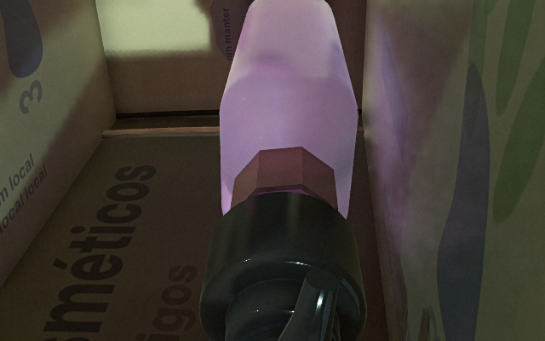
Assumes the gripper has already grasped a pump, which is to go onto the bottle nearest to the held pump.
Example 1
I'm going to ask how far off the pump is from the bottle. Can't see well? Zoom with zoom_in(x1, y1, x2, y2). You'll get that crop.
zoom_in(110, 71, 380, 341)
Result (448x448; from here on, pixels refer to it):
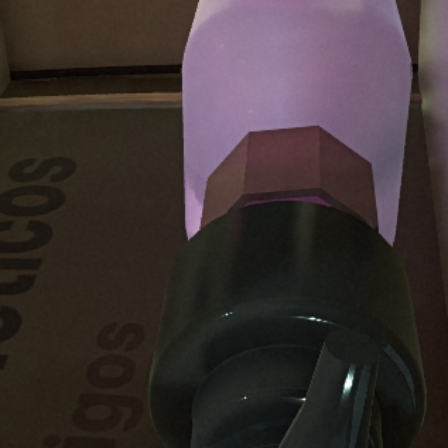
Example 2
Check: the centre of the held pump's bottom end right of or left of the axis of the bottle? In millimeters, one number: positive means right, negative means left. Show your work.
Leading end at [287, 303], bottle at [291, 267]
Gap along the axis ≈ 11.1 mm
Pushed straight on, it lands at [288, 258]
Its miss has a component of 3.0 px left
Scale that way ≈ 6.51 px/mm
Offset = 3.0 / 6.51 = 0.5 mm
So: -0.5
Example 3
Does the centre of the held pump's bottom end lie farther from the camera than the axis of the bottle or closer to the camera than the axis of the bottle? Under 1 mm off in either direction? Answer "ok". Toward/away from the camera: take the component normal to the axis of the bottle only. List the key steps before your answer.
Leading end at [287, 303], bottle at [291, 267]
Gap along the axis ≈ 11.1 mm
Pushed straight on, it lands at [288, 258]
Its miss has a component of 9.0 px closer to the camera
Scale that way ≈ 5.28 px/mm
Offset = 9.0 / 5.28 = 1.7 mm
So: closer
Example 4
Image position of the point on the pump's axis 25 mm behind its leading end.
[286, 430]
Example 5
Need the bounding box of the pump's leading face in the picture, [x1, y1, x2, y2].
[166, 200, 410, 394]
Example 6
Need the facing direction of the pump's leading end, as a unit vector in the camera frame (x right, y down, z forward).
[0.02, -0.51, 0.86]
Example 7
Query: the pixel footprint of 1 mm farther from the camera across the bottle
5.2
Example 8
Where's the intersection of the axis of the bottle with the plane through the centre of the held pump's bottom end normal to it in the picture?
[290, 312]
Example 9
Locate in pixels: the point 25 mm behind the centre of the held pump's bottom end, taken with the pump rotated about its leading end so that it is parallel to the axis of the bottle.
[285, 431]
